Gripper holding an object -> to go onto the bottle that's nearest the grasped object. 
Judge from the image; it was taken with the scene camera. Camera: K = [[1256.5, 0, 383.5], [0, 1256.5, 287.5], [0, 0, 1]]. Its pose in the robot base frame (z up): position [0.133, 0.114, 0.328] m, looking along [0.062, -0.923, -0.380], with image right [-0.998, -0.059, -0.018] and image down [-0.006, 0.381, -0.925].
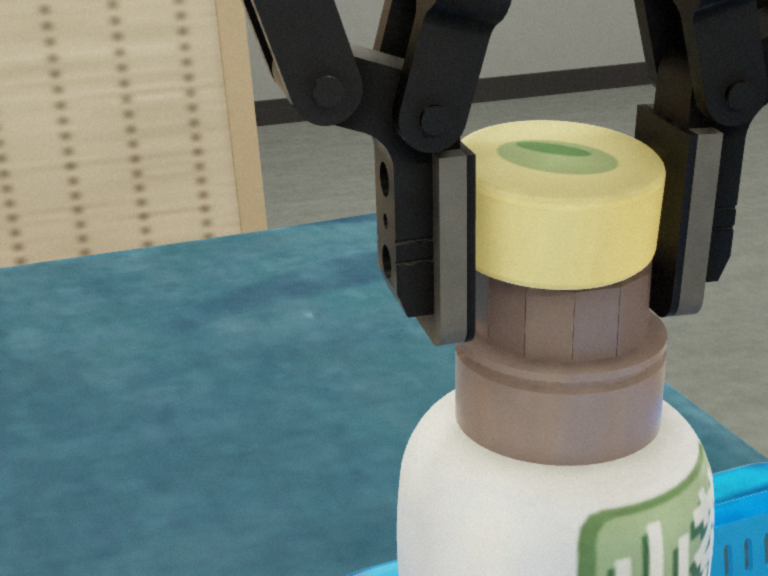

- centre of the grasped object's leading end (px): (549, 243)
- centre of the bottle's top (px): (563, 258)
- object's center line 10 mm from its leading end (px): (553, 195)
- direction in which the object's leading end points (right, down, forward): [-0.01, 0.88, 0.48]
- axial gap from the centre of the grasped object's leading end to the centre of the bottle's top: 3.6 mm
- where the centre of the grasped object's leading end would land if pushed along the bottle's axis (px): (548, 260)
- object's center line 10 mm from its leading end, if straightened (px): (551, 193)
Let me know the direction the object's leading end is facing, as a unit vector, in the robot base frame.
[0.04, -0.11, -0.99]
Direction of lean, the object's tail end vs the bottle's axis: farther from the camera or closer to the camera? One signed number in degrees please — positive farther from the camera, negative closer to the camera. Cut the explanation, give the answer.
-6
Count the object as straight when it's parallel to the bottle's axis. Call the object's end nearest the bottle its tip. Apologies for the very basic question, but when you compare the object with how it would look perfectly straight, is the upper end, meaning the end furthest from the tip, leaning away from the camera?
No
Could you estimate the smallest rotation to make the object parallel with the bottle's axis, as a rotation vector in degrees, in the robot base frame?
[6, 2, 0]
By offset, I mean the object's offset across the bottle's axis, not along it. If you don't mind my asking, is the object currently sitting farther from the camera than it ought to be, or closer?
closer
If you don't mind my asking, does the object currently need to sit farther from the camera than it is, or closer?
farther
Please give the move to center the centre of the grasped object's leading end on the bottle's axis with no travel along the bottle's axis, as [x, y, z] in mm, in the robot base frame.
[-2.9, -1.1, 0.0]
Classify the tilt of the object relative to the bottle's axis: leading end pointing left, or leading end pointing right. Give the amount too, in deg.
3° left
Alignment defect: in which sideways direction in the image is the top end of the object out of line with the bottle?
Right
